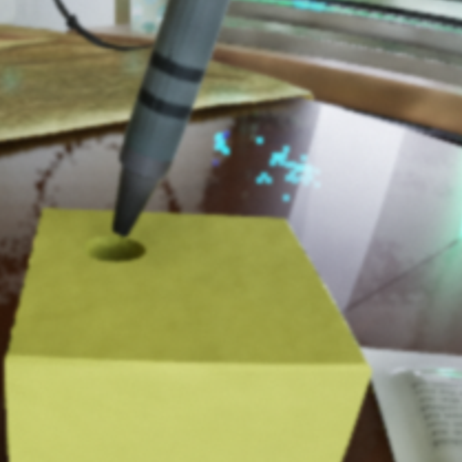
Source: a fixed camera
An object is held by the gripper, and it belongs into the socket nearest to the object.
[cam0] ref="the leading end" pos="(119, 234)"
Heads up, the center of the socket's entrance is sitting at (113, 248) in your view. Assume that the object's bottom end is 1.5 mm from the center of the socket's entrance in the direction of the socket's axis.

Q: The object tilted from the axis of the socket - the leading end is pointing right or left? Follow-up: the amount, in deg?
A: Left, 15°
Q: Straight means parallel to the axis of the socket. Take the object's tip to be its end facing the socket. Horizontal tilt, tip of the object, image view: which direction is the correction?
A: Right
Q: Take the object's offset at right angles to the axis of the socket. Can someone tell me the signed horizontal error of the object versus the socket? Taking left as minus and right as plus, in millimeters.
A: +0.7 mm
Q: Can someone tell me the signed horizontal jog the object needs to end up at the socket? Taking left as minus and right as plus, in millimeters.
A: -0.7 mm
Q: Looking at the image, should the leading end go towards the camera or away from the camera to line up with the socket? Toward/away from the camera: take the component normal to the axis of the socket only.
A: Towards
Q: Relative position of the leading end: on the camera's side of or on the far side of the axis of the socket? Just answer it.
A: Far side
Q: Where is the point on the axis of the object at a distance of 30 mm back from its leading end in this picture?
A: (182, 52)
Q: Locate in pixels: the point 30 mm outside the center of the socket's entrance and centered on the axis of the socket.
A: (122, 54)
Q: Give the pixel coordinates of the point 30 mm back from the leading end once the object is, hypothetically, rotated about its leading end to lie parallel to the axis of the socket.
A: (128, 41)
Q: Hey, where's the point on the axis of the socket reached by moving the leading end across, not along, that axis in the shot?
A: (114, 240)
